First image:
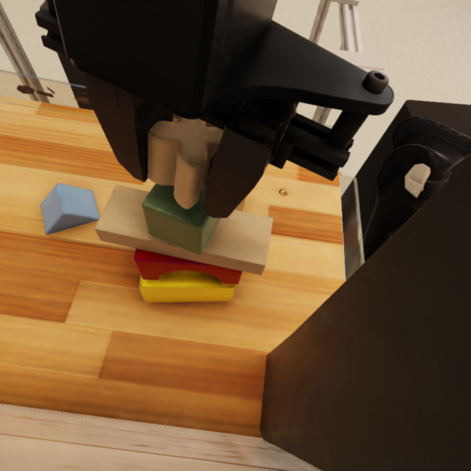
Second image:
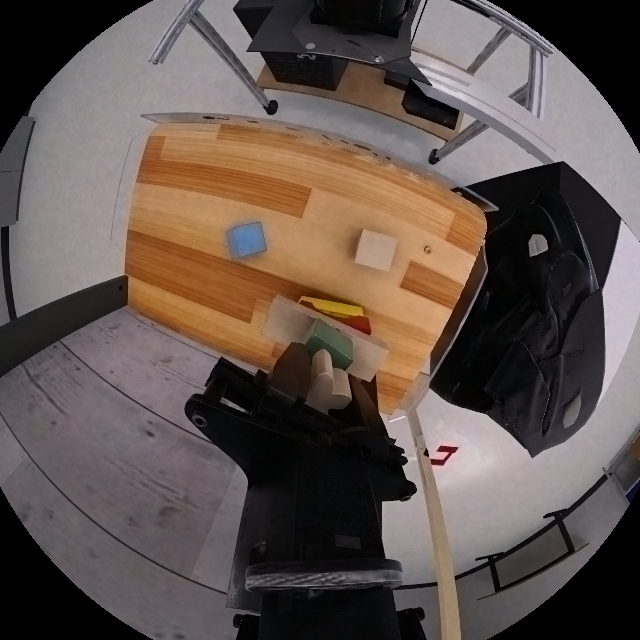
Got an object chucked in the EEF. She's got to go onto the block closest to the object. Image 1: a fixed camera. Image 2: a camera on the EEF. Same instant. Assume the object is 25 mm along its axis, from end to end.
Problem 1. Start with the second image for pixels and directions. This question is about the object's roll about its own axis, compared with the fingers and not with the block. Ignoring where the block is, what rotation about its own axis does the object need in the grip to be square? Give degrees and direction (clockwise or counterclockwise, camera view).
19° counterclockwise

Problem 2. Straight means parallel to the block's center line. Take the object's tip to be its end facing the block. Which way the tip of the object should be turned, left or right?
It should be turned to the right.

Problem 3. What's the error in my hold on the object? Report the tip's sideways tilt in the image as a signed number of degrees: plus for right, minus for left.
-7°

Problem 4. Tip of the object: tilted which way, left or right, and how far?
7° to the left

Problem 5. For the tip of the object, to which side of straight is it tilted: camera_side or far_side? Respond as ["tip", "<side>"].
["tip", "far_side"]

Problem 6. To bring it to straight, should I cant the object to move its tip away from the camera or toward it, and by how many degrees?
Tip toward the camera, 2°

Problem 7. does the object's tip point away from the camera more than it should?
yes

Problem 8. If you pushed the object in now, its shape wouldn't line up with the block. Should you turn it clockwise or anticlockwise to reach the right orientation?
Turn it anticlockwise.

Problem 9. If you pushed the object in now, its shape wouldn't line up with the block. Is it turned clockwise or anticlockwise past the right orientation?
It's turned clockwise past it.

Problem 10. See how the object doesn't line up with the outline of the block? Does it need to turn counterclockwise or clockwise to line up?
counterclockwise
